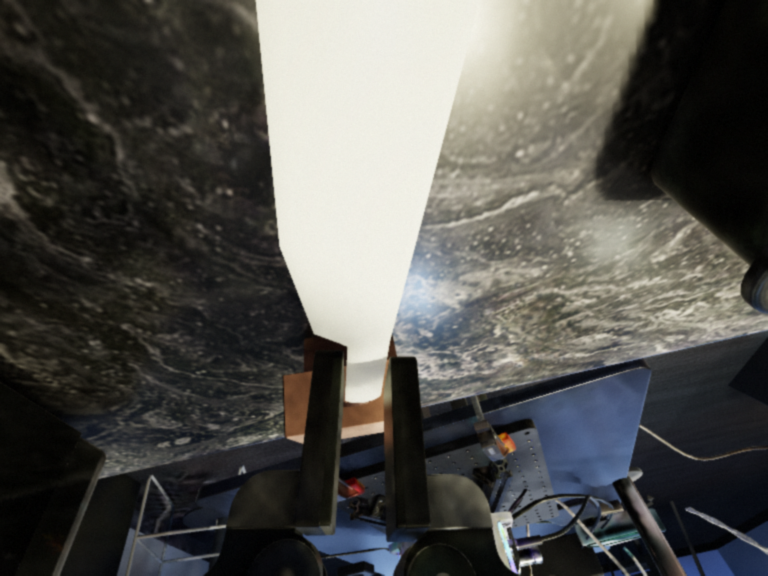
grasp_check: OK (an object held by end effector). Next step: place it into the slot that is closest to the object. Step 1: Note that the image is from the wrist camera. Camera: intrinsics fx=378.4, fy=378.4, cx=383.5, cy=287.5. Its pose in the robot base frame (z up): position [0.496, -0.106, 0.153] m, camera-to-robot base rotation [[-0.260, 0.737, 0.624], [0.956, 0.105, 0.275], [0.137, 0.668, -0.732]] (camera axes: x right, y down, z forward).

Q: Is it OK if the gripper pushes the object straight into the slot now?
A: No. Tilt the object's tail end 3° left, pivoting on its leading end. Move the object 4.9 mm left and 1.5 mm up in the image. Then slide it straight in.

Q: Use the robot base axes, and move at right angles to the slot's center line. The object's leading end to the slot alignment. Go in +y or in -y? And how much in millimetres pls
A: -y, 4.6 mm

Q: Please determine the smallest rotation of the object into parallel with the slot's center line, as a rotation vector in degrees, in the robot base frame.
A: [1, 0, 3]

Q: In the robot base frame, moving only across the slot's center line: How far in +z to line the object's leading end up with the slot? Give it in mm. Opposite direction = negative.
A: -2.0

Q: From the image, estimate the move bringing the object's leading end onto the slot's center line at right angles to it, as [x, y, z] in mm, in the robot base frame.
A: [0.8, -4.6, -2.0]

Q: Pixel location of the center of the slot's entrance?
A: [353, 403]

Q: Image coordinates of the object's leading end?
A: [363, 400]

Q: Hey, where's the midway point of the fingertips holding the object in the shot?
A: [365, 367]

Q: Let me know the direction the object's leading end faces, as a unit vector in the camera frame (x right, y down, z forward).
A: [-0.04, 0.44, 0.90]

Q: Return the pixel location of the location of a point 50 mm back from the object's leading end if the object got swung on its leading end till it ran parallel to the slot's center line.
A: [350, 367]

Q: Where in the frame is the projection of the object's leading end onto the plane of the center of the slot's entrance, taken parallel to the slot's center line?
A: [365, 406]

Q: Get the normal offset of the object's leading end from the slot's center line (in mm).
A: 5.1 mm
